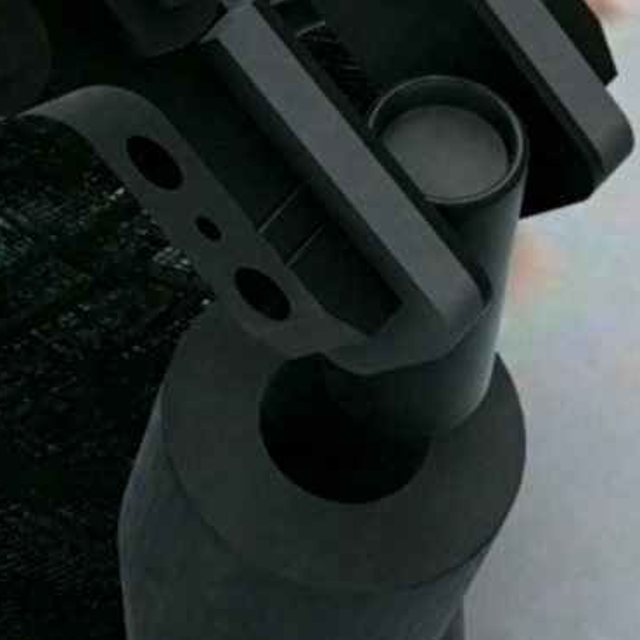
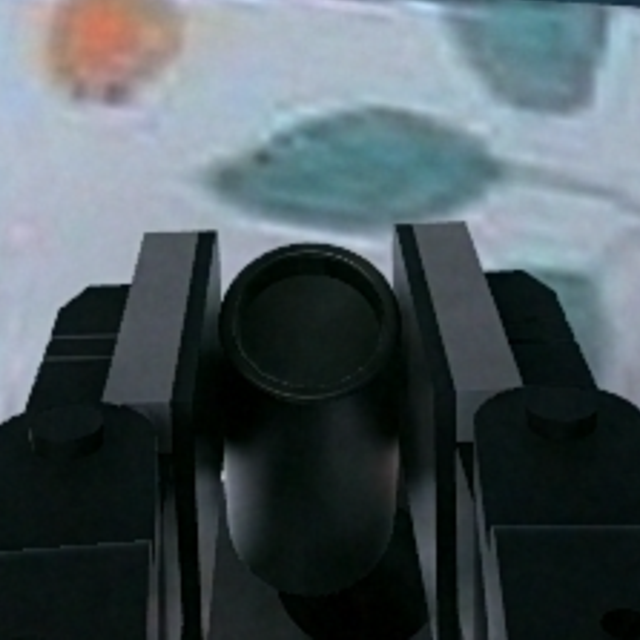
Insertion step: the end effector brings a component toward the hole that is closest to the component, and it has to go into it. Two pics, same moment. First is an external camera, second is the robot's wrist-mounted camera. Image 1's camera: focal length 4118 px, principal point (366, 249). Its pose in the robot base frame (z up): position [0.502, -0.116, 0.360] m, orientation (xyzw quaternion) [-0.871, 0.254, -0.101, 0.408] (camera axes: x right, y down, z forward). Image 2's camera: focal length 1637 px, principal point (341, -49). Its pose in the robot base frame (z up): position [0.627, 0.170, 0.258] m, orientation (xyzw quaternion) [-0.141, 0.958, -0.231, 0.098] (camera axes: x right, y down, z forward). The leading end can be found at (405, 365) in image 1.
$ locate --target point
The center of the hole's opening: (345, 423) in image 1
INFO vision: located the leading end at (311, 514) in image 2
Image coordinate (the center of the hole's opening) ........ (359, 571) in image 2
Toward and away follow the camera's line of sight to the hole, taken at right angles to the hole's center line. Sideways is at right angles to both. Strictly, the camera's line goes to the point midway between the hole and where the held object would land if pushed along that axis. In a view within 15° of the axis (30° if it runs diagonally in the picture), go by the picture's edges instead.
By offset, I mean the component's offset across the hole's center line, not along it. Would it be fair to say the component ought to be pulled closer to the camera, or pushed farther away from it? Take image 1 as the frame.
pulled

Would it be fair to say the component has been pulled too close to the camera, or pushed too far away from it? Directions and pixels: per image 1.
pushed

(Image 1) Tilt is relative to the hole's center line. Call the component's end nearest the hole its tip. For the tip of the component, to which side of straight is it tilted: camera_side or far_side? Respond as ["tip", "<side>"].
["tip", "camera_side"]

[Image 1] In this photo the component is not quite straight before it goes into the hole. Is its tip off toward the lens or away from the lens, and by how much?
Toward the lens, 3°

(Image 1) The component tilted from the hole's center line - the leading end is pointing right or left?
Right

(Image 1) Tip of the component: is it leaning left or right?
Right.
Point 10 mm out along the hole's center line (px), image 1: (364, 380)
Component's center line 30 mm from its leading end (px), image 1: (435, 196)
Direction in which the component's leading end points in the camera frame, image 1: [-0.09, 0.56, 0.82]
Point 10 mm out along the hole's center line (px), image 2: (362, 518)
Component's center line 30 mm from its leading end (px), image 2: (310, 371)
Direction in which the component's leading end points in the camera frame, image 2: [-0.01, 0.69, 0.73]
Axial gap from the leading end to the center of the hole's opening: 8.2 mm
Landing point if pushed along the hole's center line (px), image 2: (310, 558)
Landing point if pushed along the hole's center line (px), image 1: (389, 400)
